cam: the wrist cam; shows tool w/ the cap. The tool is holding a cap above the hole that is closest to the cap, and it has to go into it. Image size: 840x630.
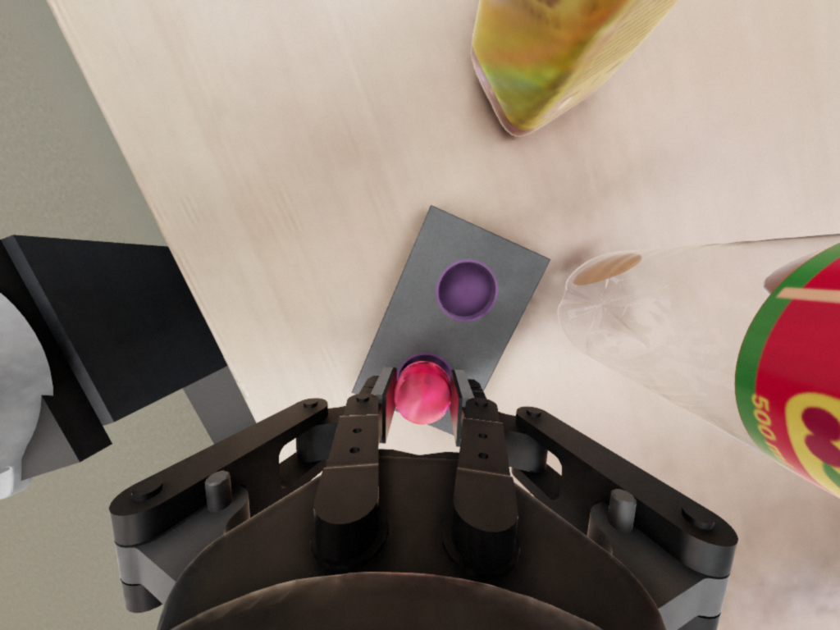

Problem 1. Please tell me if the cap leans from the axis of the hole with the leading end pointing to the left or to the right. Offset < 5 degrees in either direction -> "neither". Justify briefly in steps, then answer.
Leading end at (423, 387)
10 mm back along its center line: (422, 393)
If it were straight, that would be at (423, 394)
The difference has a component of 0.3 px to the left
At about 1.89 px/mm, that's 0.3 / 1.89 = 0.2 mm
Its rear end leans asin(0.2 / 10) = 1° that way, so its leading end points to the right
=> neither
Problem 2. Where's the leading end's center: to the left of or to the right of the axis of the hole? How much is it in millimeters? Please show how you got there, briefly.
Leading end at (423, 387), hole at (424, 381)
Gap along the axis ≈ 13.7 mm
Pushed straight in, it lands at (423, 377)
Its miss has a component of 1.3 px to the left
Scale that way ≈ 1.63 px/mm
Offset = 1.3 / 1.63 = 0.8 mm
=> Left, 0.8 mm
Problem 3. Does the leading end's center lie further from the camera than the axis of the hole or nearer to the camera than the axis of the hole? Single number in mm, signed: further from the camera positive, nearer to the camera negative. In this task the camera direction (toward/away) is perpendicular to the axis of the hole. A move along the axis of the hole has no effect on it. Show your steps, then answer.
Leading end at (423, 387), hole at (424, 381)
Gap along the axis ≈ 13.7 mm
Pushed straight in, it lands at (423, 377)
Its miss has a component of 3.2 px nearer to the camera
Scale that way ≈ 1.55 px/mm
Offset = 3.2 / 1.55 = 2.1 mm
=> -2.1
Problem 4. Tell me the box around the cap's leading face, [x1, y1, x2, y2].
[396, 360, 450, 412]
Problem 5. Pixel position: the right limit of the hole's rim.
(452, 382)
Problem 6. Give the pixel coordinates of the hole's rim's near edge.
(425, 354)
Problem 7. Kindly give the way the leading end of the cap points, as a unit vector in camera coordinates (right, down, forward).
[0.04, -0.11, 0.99]
